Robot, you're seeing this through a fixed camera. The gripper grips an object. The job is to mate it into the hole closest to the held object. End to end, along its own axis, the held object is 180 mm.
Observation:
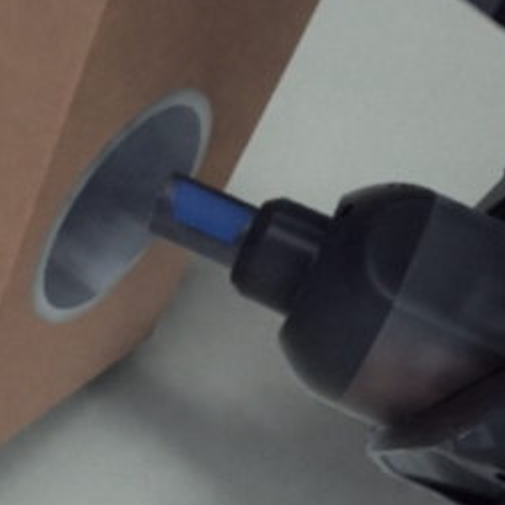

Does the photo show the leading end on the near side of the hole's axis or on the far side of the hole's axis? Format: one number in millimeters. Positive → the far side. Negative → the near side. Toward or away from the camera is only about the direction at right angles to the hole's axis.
1.8

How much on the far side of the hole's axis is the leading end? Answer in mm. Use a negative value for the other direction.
1.8

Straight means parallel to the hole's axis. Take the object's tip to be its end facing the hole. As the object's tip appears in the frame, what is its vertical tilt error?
Tip tilted down

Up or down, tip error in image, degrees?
Down 12°

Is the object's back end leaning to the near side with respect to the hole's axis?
No

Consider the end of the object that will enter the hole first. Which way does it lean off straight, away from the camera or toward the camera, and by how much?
Toward the camera, 8°
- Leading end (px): (161, 201)
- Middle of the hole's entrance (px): (126, 211)
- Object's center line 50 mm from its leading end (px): (465, 339)
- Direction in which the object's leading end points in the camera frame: [-0.91, -0.42, 0.06]
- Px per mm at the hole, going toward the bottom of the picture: 6.6
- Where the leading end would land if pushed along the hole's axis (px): (146, 190)
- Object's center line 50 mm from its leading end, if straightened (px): (434, 401)
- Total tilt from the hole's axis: 14 degrees
